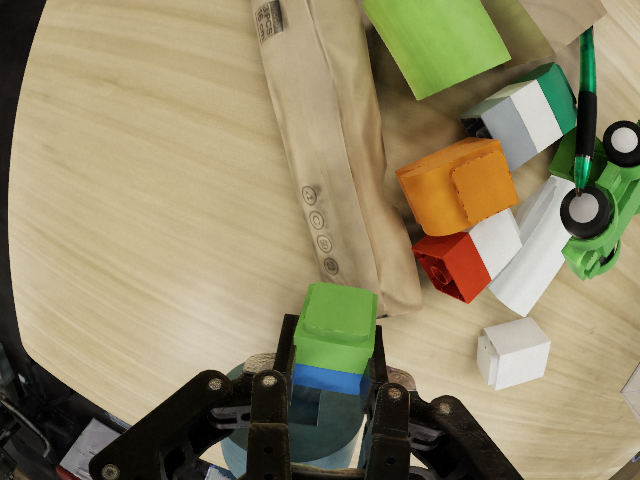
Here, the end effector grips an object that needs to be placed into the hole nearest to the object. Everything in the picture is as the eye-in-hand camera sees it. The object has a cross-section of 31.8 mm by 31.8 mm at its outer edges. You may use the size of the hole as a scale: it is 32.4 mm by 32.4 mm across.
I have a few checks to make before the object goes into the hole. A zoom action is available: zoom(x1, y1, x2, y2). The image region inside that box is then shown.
zoom(190, 220, 450, 480)
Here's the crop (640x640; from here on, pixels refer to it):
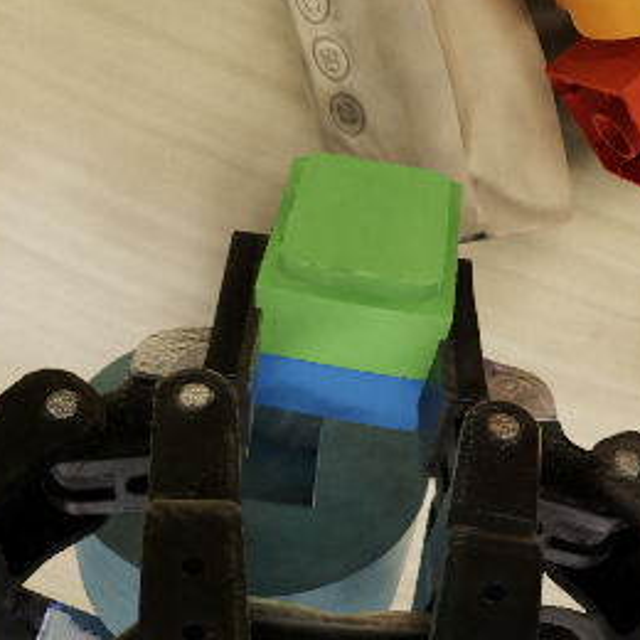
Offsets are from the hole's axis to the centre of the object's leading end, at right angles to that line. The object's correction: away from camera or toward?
Toward the camera.
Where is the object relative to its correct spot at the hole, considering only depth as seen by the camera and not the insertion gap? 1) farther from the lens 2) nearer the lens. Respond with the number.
1
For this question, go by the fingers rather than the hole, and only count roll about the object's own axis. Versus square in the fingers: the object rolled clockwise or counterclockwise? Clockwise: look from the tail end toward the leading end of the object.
clockwise
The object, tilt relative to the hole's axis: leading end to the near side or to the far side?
far side
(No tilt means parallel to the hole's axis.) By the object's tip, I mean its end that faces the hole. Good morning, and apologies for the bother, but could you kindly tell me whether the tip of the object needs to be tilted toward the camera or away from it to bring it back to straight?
Toward
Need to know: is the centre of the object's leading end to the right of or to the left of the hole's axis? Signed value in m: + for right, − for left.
0.0193
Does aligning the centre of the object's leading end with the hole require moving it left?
yes
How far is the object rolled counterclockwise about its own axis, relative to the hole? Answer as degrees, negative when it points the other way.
-5
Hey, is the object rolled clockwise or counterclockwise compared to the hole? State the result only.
clockwise
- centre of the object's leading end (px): (347, 353)
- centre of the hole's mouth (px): (245, 441)
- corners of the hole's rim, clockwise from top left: (186, 381), (325, 400), (314, 507), (155, 484)
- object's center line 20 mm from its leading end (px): (356, 296)
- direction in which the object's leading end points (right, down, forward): [-0.06, 0.82, 0.58]
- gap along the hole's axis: 0.0232 m
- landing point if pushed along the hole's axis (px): (335, 429)
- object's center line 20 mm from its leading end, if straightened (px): (358, 276)
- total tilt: 16 deg
